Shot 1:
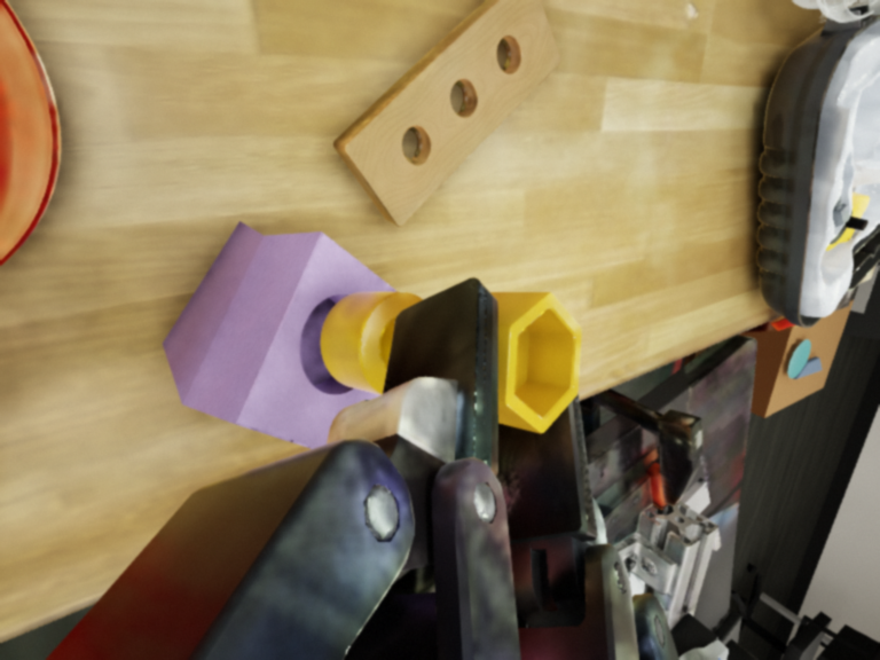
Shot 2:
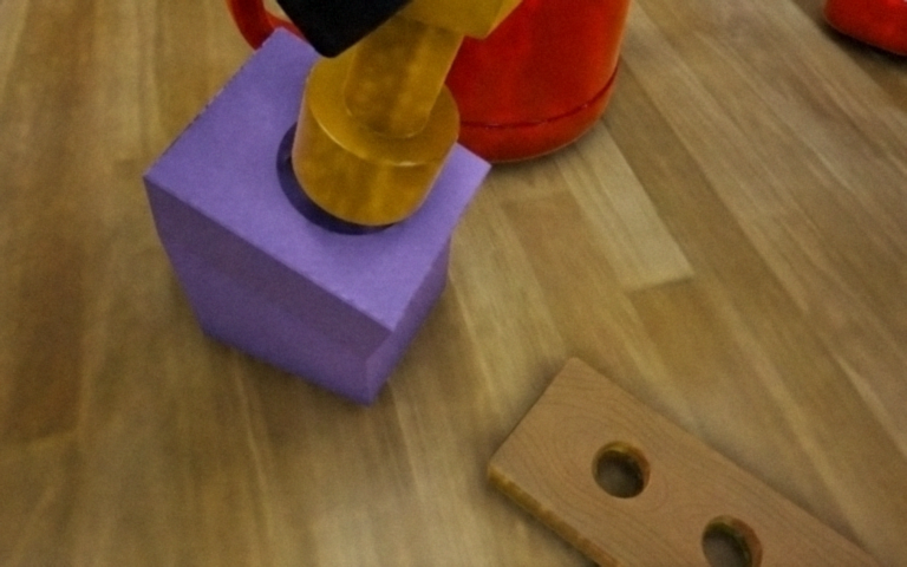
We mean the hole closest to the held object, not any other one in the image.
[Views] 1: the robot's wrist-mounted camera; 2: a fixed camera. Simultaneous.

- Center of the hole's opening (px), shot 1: [341, 344]
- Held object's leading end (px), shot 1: [362, 339]
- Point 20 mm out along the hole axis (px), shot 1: [389, 351]
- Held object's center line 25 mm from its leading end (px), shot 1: [415, 347]
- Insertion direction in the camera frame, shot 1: [-0.79, -0.08, 0.61]
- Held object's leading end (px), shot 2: [362, 167]
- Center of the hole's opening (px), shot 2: [349, 169]
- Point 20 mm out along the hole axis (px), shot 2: [367, 120]
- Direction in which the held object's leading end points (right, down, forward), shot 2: [-0.33, 0.45, 0.83]
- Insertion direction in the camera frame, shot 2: [-0.31, 0.31, 0.90]
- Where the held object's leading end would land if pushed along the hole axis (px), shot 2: [357, 181]
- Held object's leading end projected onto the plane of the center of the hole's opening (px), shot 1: [348, 338]

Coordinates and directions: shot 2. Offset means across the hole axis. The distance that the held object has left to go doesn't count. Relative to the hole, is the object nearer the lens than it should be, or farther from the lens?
Nearer

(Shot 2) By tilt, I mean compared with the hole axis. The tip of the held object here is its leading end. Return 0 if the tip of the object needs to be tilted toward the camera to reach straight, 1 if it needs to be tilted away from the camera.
1

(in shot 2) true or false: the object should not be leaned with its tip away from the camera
false
